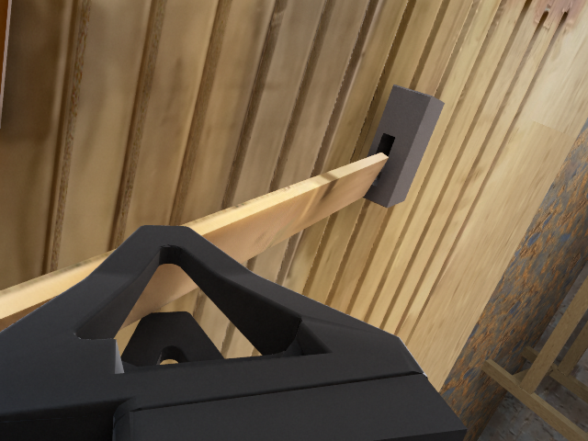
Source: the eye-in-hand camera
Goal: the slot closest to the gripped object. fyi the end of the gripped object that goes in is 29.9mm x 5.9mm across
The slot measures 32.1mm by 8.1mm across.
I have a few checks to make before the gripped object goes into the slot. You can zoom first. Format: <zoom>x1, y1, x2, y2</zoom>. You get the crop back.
<zoom>260, 100, 390, 230</zoom>
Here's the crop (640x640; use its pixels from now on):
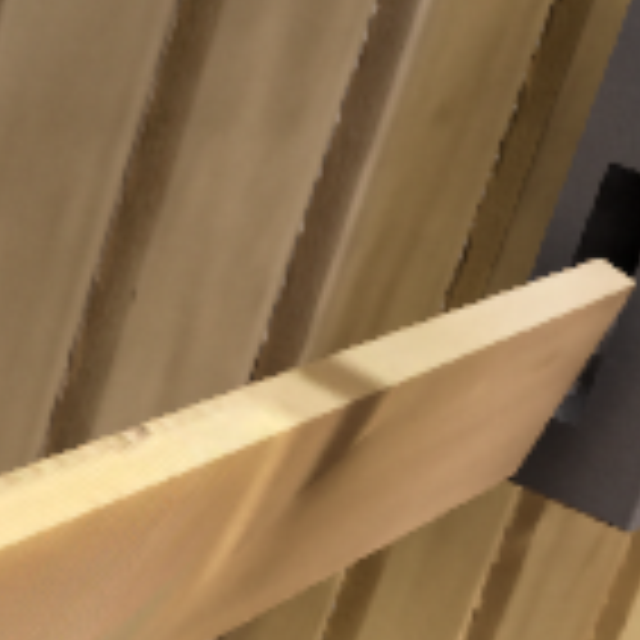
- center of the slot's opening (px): [592, 296]
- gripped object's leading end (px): [556, 369]
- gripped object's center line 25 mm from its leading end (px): [470, 408]
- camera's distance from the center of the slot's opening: 26.6 cm
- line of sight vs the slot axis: 18 degrees
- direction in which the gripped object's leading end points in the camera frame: [0.55, -0.27, 0.79]
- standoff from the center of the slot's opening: 4 mm
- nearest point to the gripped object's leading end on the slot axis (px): [582, 296]
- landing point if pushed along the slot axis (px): [566, 367]
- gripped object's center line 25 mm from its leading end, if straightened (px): [485, 380]
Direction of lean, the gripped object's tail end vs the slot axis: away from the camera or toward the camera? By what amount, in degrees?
away, 5 degrees
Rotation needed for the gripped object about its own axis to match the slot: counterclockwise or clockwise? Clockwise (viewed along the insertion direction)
counterclockwise
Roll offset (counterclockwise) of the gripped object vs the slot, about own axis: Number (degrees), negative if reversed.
-14
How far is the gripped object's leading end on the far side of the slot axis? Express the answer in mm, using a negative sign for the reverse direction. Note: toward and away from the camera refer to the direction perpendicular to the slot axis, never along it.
4
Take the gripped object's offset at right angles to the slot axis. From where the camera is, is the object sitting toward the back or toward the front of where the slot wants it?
back
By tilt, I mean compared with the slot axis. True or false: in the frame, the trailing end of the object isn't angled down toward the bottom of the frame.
False
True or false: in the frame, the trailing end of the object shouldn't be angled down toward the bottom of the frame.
True
